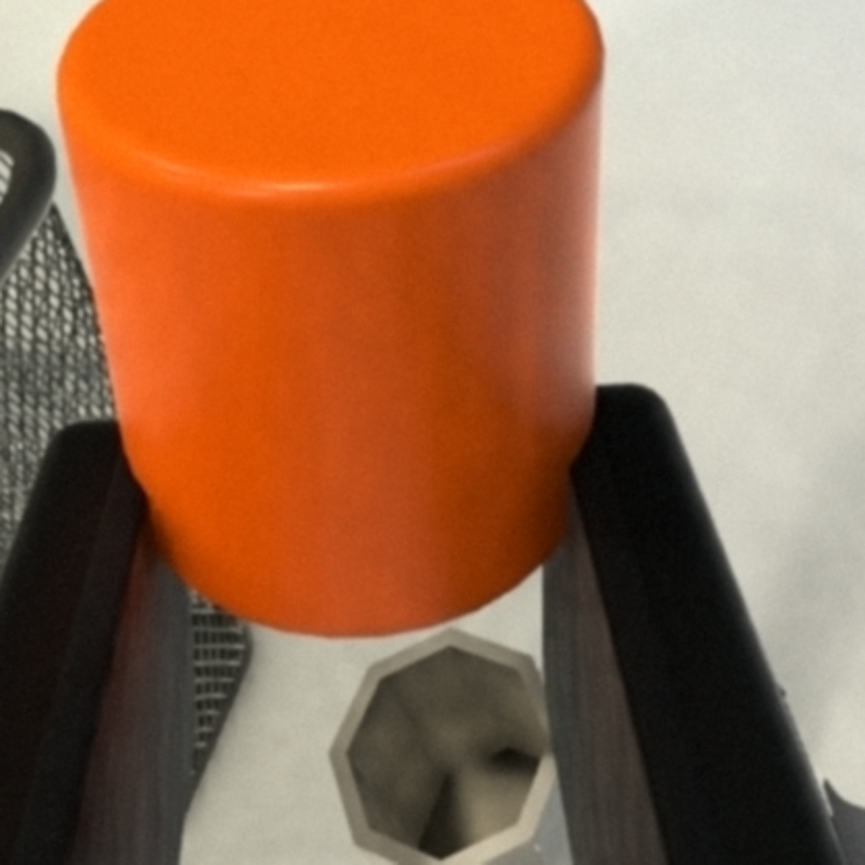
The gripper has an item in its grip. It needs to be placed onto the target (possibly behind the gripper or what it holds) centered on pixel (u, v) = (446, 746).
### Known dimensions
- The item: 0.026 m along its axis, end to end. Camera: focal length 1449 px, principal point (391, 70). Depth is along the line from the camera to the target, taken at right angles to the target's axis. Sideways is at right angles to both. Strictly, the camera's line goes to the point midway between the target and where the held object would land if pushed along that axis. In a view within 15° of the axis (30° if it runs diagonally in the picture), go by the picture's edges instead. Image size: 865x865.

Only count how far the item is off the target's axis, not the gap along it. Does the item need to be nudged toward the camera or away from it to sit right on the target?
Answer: Away from it
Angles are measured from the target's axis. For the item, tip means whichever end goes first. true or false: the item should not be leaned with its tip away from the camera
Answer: false
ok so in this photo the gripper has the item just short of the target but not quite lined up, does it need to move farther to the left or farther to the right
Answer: farther to the left
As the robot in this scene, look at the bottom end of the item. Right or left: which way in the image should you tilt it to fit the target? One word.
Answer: right
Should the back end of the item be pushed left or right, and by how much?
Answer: Left, 18°
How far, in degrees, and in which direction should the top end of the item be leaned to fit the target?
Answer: 18° to the left
